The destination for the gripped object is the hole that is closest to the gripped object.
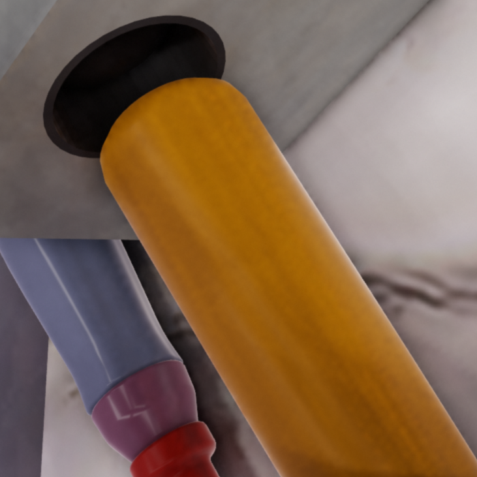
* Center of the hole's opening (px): (139,92)
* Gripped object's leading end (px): (163,118)
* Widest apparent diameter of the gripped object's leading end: 144 px
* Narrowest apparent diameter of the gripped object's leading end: 73 px
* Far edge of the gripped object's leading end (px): (180,147)
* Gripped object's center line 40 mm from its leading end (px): (356,430)
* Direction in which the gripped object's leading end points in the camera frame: [-0.51, -0.75, 0.41]
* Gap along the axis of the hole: 2.6 mm
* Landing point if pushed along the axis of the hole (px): (154,103)

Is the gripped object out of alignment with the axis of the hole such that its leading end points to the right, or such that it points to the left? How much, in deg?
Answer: 0°

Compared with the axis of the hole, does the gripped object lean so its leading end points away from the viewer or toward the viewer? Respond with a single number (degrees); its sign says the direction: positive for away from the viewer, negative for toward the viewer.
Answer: -4

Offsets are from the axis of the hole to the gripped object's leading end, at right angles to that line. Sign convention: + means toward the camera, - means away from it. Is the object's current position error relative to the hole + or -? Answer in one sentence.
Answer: The error is -.

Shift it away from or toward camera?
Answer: Toward
